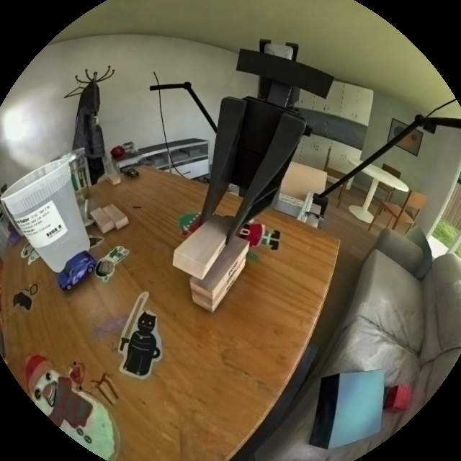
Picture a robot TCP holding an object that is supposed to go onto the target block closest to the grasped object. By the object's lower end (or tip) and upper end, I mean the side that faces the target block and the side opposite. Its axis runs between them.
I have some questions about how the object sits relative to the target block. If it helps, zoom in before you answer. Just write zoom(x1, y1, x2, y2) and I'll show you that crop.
zoom(130, 210, 280, 360)
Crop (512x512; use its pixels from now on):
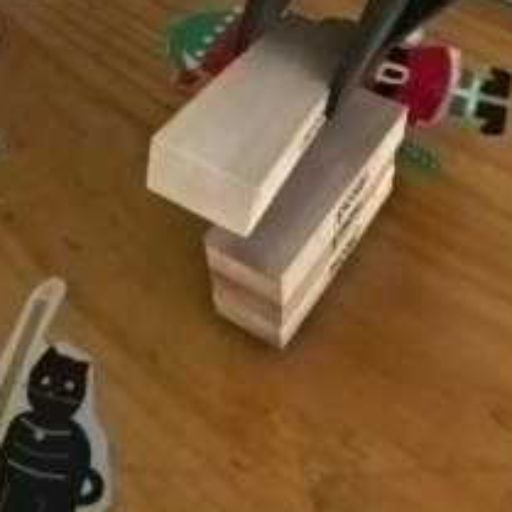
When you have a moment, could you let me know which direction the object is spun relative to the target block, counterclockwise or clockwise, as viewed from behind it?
Counterclockwise
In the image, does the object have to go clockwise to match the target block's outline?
Yes.
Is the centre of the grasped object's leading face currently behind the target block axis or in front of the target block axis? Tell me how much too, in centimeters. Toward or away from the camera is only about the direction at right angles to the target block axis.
In front, 0.60 cm
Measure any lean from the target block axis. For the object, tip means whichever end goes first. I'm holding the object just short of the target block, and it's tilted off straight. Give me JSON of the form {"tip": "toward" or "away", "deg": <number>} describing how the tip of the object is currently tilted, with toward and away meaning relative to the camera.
{"tip": "toward", "deg": 6.6}
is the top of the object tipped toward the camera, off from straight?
no
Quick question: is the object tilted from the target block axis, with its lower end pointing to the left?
Yes
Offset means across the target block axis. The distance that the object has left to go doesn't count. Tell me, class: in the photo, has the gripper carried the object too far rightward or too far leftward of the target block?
It has carried it too far leftward.
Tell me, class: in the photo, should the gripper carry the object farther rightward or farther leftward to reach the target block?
It should carry it farther rightward.
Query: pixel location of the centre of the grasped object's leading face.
(264, 125)
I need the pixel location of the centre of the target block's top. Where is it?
(316, 164)
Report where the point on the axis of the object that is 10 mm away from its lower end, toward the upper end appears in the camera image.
(273, 94)
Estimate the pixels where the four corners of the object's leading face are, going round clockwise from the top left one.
(277, 49), (350, 81), (245, 240), (143, 187)
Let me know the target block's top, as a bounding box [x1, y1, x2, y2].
[199, 77, 411, 281]
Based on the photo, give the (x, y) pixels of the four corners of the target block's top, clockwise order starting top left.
(342, 77), (411, 105), (282, 281), (199, 235)
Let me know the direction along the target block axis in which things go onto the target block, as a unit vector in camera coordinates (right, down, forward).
[-0.06, 0.78, 0.62]
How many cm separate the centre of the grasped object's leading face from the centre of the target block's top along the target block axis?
2.08 cm
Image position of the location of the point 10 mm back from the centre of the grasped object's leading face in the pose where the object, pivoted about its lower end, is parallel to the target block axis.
(263, 96)
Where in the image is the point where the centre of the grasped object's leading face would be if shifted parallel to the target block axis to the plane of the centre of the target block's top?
(266, 180)
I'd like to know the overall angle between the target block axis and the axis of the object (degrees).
15.5°
